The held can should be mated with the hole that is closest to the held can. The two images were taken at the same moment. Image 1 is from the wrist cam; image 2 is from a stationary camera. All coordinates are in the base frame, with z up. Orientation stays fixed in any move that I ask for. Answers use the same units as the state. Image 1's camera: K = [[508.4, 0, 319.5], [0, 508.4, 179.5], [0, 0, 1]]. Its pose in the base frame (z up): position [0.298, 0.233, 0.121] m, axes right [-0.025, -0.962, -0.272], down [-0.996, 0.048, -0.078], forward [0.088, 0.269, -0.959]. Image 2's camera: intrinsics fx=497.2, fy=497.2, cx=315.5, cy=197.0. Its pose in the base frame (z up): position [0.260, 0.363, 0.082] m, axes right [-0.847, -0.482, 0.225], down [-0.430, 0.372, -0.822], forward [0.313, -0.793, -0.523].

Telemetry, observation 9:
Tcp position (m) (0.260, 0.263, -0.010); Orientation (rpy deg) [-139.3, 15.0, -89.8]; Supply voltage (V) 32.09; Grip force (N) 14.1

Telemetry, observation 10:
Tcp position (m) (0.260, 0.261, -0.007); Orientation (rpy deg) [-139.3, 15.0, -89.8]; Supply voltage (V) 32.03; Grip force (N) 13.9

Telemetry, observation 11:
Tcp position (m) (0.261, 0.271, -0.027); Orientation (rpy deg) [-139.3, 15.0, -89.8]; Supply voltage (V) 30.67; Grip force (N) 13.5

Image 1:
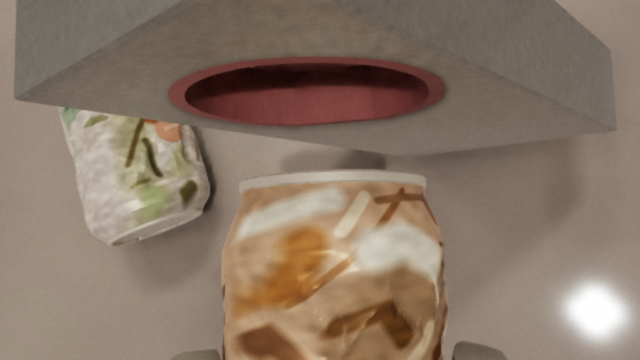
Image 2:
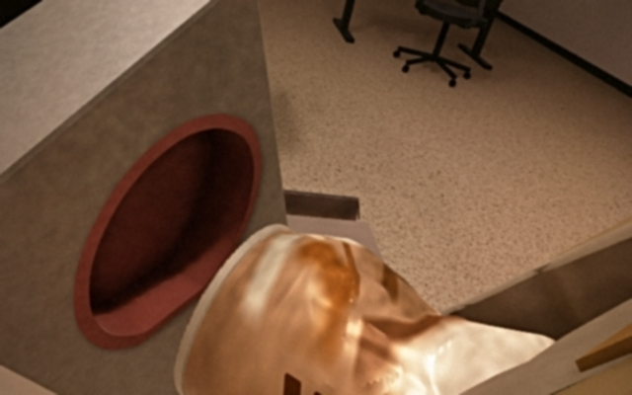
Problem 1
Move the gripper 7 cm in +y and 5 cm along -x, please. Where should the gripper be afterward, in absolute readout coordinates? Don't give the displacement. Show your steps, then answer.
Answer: Now at (0.261, 0.271, -0.027)
Move by (-0.050, 0.070, 0.000)
x: 0.261 - 0.050 = 0.211
y: 0.271 + 0.070 = 0.341
z: -0.027 + 0.000 = -0.027
=> (0.211, 0.341, -0.027)

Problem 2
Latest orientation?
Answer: [-139.3, 15.0, -89.8]

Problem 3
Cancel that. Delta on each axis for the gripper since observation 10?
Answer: (0.001, 0.010, -0.020)
